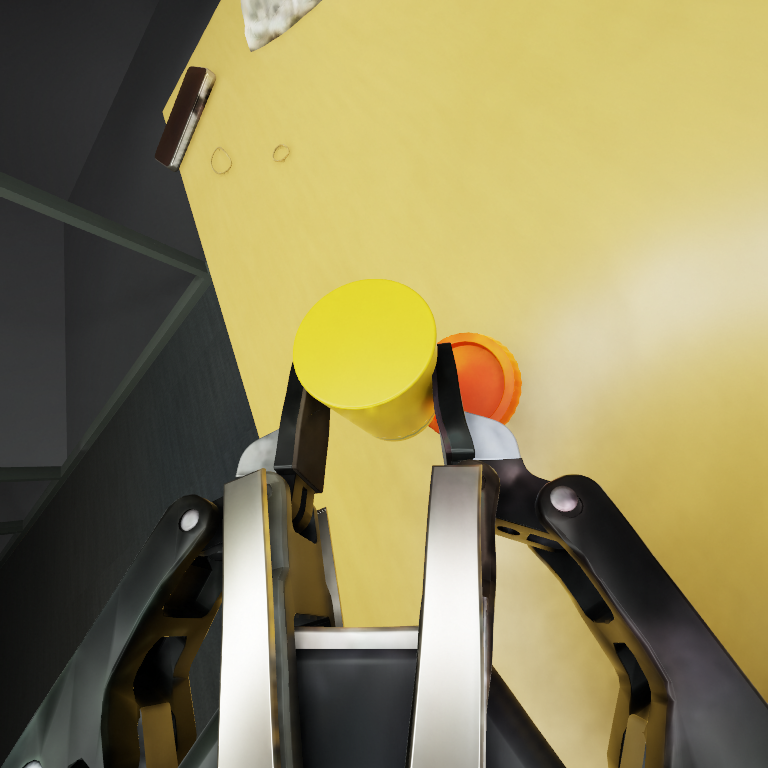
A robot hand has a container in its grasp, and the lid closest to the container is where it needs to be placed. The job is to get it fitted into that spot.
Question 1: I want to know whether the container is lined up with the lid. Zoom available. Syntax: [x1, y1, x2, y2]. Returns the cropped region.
[220, 260, 550, 590]
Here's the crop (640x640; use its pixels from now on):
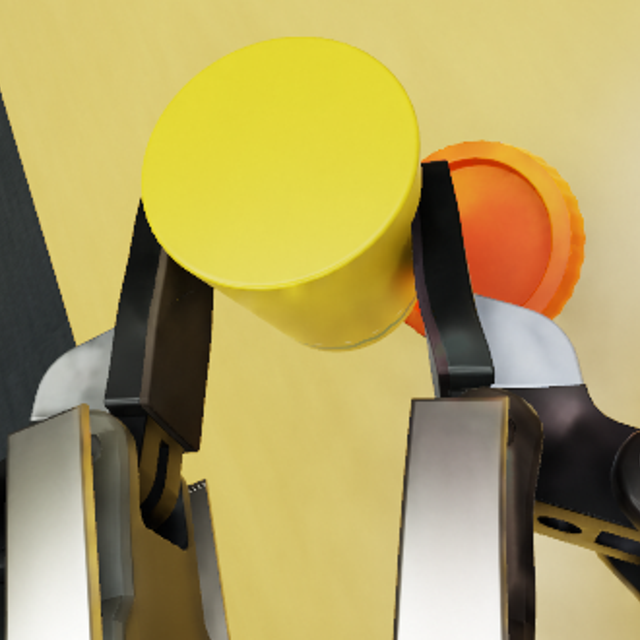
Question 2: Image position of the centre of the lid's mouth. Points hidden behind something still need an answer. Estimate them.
[464, 241]
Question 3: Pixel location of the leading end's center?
[340, 271]
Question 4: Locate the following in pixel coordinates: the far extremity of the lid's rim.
[393, 222]
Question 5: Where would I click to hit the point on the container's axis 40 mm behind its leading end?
[290, 181]
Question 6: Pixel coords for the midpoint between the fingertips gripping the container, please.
[304, 205]
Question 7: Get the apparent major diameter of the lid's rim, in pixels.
171 px
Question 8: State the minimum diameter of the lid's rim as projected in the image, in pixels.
156 px
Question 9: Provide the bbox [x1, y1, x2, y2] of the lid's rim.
[390, 158, 549, 327]
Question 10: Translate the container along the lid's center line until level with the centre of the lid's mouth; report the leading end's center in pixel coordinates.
[405, 285]
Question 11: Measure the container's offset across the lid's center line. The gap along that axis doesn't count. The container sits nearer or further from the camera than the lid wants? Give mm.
Further, 11.4 mm.
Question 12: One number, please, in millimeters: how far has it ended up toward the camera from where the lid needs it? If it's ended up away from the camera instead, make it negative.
-11.4 mm
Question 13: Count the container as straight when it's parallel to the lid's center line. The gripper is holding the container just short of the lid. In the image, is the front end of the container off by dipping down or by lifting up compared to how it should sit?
down
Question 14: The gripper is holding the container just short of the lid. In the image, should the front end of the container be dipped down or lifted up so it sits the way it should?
up
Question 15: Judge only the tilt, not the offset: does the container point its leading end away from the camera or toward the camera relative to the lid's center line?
Away
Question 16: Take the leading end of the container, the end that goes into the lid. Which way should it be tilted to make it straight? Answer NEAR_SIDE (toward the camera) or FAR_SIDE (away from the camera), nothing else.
NEAR_SIDE
